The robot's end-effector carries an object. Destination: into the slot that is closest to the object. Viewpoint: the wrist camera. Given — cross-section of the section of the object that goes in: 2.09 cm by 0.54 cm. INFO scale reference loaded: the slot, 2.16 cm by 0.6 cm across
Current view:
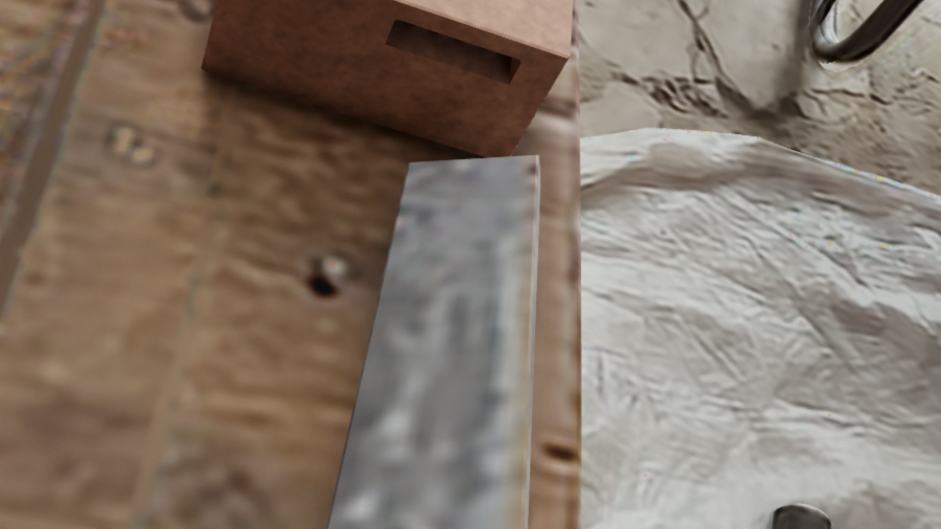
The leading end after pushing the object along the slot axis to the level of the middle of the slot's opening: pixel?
(488, 79)
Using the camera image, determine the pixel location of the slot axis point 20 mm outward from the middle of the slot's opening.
(440, 143)
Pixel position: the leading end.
(477, 167)
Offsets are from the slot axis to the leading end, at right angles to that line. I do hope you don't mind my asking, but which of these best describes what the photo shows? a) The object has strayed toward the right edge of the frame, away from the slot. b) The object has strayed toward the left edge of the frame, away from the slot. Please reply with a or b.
a
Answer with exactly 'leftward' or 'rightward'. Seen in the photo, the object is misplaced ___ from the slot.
rightward
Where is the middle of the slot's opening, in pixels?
(453, 52)
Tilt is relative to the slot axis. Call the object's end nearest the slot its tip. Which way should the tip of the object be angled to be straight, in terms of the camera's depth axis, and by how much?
Toward the camera, 10°
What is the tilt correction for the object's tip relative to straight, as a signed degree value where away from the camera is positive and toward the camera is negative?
-10°
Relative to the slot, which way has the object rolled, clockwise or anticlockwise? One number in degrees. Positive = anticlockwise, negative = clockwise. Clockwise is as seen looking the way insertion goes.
+25
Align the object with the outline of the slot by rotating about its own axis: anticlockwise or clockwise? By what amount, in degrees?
Clockwise, 25°
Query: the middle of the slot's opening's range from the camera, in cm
18.8 cm
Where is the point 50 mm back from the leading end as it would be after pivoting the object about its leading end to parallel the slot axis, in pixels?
(444, 460)
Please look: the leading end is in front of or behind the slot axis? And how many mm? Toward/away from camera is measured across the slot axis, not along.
Behind, 4.9 mm
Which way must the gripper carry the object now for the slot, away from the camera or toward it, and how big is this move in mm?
Toward the camera, 4.9 mm.
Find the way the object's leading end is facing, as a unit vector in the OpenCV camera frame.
[0.05, -0.66, 0.75]
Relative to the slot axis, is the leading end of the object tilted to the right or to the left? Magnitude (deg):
Right, 1°
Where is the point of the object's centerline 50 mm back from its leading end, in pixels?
(442, 420)
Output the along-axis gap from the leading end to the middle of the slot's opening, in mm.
19.5 mm
